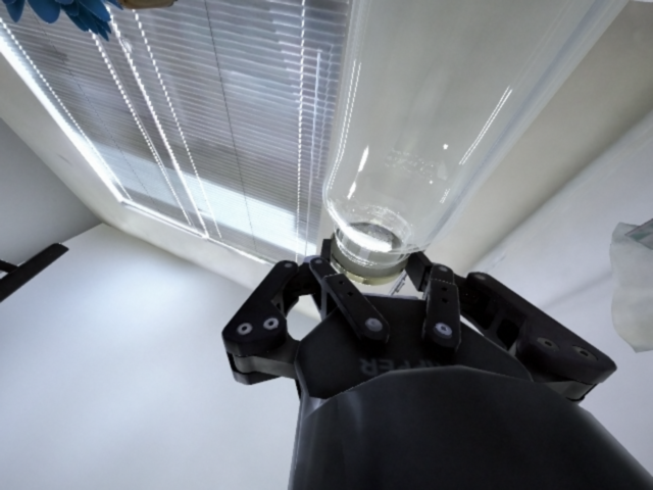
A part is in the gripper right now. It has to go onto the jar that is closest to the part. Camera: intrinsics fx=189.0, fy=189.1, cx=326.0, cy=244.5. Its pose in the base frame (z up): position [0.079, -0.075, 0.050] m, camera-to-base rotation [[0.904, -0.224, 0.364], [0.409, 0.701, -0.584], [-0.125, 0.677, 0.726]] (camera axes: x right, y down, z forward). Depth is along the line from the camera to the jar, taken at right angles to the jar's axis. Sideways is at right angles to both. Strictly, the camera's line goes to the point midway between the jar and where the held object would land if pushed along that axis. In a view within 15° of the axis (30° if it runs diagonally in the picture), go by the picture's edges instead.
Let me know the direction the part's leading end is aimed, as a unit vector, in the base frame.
[-0.04, -0.05, -1.00]
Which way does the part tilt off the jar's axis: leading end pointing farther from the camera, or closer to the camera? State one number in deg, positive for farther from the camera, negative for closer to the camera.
0
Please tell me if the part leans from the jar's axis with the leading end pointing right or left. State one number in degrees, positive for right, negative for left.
-4
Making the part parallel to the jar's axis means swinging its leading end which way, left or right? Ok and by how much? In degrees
4° right
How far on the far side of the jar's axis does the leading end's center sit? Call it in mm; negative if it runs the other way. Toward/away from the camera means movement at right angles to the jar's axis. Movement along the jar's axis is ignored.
-0.1
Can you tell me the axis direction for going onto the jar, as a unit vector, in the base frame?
[0.00, 0.00, -1.00]
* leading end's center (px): (368,246)
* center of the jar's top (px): (369,240)
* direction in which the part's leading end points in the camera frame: [0.07, -0.70, -0.71]
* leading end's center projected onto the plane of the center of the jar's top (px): (370,241)
